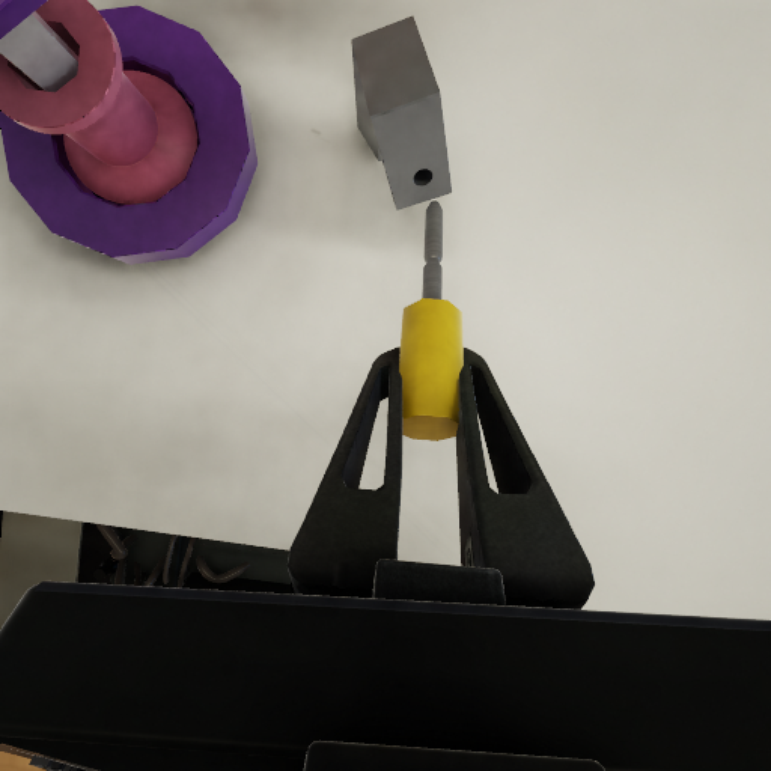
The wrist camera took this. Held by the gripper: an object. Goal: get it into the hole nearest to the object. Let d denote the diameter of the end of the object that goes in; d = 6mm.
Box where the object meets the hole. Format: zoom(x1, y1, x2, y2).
zoom(350, 130, 510, 290)
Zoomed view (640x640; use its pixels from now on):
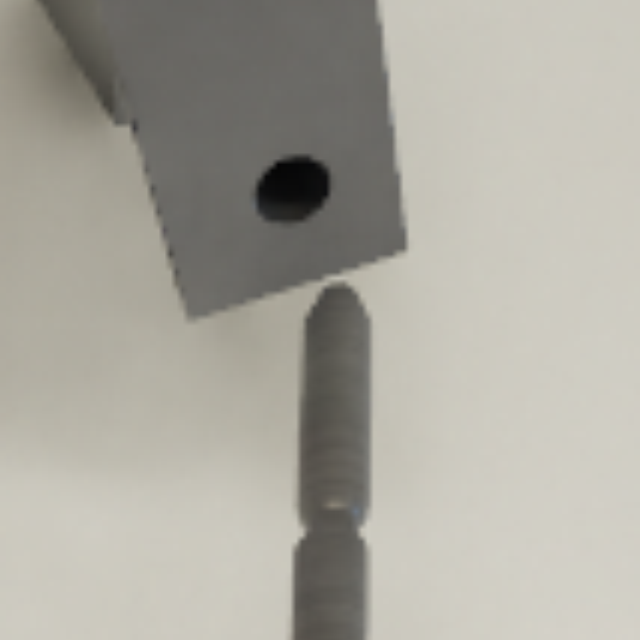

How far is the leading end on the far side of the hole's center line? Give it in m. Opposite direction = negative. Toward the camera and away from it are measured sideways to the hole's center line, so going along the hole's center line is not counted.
0.002

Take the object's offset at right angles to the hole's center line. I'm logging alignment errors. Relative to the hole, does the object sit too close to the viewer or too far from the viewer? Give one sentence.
It sits too far from the viewer.

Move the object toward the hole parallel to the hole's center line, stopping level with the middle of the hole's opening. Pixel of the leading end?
x=310, y=203

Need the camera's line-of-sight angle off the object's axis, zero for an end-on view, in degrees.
39.9

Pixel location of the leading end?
x=338, y=296

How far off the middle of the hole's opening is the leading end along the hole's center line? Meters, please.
0.012 m

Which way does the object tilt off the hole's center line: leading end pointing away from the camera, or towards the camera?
Away

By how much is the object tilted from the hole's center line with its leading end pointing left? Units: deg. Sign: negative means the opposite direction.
-12.2

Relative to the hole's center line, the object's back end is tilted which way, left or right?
Left

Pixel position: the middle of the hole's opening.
x=292, y=191

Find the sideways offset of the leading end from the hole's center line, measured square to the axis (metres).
0.002
